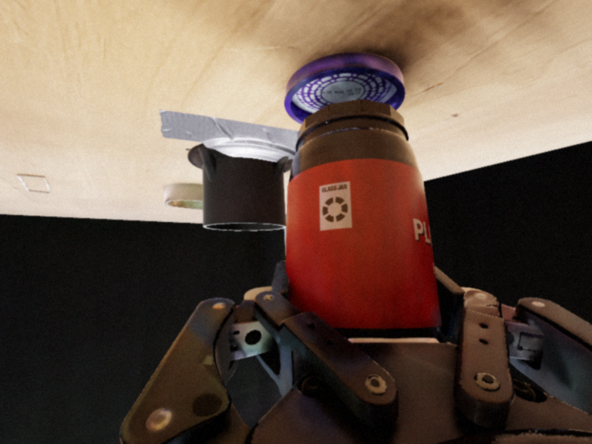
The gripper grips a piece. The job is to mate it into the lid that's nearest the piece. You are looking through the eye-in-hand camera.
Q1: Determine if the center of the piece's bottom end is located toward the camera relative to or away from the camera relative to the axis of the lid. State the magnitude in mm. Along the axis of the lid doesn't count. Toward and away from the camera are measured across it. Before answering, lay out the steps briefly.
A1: Leading end at (349, 132), lid at (342, 104)
Gap along the axis ≈ 14.4 mm
Pushed straight in, it lands at (348, 108)
Its miss has a component of 4.4 px away from the camera
Scale that way ≈ 0.85 px/mm
Offset = 4.4 / 0.85 = 5.2 mm
Final answer: away, 5.2 mm
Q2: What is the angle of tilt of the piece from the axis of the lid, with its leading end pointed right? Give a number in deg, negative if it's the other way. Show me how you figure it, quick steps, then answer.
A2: Leading end at (349, 132)
50 mm back along its center line: (353, 215)
If it were straight, that would be at (352, 218)
The difference has a component of 1.3 px right
At about 1.87 px/mm, that's 1.3 / 1.87 = 0.7 mm
Its tail end leans asin(0.7 / 50) = 1° that way, so its leading end points left
Final answer: -1
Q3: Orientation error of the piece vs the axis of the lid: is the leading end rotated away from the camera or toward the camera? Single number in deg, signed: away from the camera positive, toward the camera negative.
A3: 9
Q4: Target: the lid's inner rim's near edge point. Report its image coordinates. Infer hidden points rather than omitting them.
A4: (341, 73)
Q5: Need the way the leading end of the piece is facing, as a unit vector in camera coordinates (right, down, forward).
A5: [0.00, -0.96, 0.27]
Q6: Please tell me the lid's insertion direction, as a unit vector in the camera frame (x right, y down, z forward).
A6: [-0.01, -0.99, 0.11]
